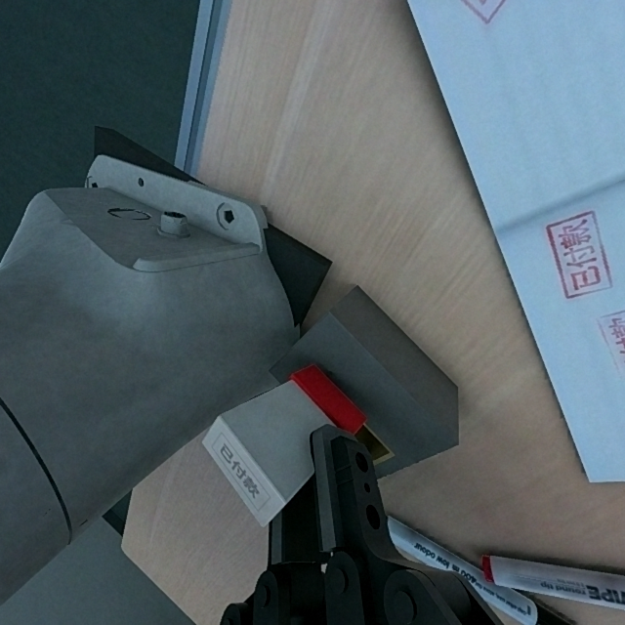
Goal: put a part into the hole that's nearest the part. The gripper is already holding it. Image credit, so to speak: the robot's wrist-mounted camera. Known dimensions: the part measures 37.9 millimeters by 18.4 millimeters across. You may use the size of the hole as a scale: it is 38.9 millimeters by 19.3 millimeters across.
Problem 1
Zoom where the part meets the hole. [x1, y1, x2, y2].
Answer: [170, 285, 510, 625]
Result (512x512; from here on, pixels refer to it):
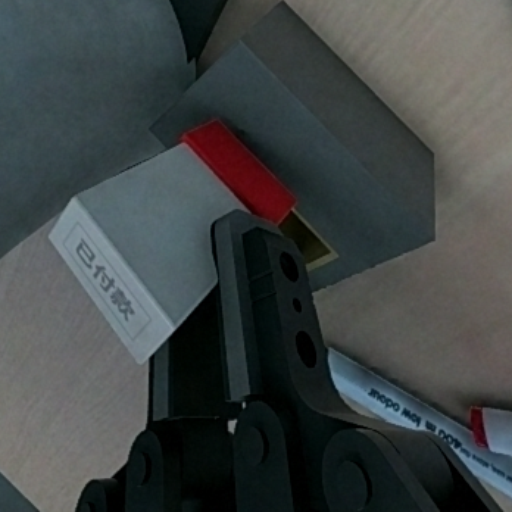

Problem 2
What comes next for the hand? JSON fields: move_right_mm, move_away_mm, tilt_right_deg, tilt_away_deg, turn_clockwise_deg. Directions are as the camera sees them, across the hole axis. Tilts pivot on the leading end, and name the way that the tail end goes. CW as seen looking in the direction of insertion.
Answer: {"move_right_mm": 18.3, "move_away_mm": 21.0, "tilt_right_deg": 10, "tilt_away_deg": 12, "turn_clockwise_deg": 11}

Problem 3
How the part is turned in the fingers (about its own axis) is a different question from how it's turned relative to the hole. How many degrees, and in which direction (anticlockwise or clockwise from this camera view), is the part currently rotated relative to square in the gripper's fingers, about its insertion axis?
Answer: 16°, anticlockwise

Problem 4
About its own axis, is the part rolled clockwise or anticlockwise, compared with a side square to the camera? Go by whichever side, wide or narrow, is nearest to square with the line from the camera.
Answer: Anticlockwise

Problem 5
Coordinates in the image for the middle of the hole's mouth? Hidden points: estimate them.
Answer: (276, 222)

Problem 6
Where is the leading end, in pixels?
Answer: (241, 175)

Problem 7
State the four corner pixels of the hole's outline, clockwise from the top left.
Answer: (224, 195), (256, 173), (331, 252), (295, 270)

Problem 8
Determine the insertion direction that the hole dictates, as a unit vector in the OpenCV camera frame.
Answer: [0.42, -0.34, 0.84]

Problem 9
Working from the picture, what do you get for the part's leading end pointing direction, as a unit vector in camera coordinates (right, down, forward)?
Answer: [0.49, -0.07, 0.87]

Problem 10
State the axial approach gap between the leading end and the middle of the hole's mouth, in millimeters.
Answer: 10.3

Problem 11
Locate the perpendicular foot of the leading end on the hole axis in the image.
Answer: (267, 242)

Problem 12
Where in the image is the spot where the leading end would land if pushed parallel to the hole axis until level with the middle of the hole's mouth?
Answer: (251, 158)
